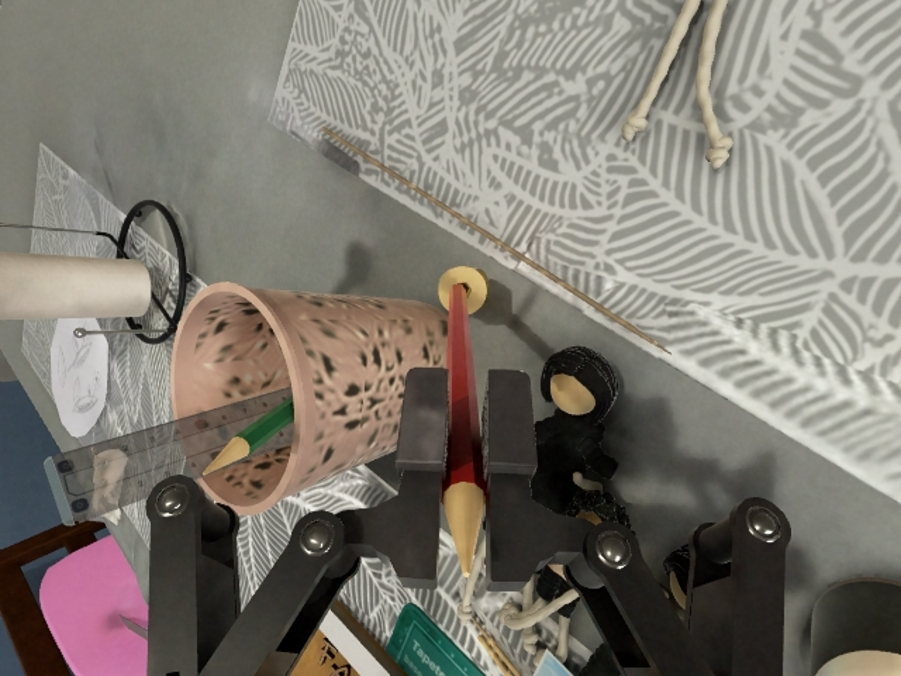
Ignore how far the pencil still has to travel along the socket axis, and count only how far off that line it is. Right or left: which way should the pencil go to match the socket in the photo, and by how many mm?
Right, 2.4 mm
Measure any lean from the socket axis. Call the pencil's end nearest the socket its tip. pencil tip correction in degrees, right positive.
-2
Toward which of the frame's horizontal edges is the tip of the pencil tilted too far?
Toward the top edge
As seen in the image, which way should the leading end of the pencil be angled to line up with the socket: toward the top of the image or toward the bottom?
bottom
